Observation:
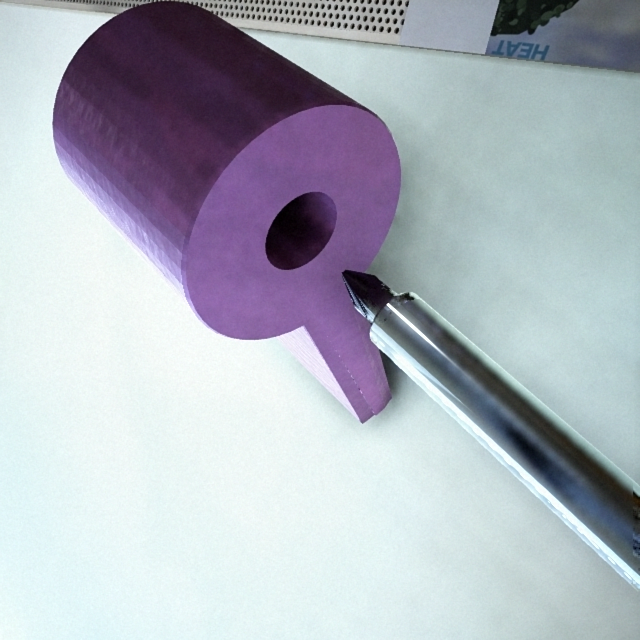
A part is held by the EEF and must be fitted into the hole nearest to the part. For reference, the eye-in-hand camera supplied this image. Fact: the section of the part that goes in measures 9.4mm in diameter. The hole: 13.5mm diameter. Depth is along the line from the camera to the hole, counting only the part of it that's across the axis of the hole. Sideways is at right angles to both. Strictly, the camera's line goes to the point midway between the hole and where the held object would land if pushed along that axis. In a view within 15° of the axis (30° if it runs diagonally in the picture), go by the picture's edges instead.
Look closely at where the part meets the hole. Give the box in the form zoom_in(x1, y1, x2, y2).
zoom_in(210, 140, 480, 410)
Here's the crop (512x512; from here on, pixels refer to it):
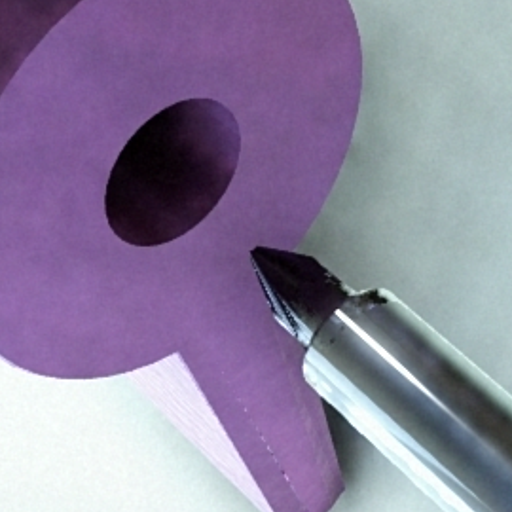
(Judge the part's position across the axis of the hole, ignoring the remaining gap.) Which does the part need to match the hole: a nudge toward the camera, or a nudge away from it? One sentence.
It needs a nudge toward the camera.
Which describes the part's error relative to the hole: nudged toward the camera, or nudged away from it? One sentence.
It's nudged away from the camera.
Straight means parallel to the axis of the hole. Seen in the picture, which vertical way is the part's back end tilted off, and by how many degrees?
Down, 2°
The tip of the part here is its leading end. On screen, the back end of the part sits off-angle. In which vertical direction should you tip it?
Up
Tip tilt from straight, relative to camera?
5° toward the camera.
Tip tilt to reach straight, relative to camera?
5° away from the camera.
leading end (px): (253, 251)
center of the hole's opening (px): (174, 174)
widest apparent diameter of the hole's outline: 169 px
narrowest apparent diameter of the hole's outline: 108 px
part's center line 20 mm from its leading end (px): (425, 405)
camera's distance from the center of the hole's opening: 11.5 cm
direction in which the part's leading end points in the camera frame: [-0.62, -0.60, 0.50]
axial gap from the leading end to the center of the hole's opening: 6.0 mm
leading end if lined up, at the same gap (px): (220, 212)
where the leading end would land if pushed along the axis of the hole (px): (208, 214)
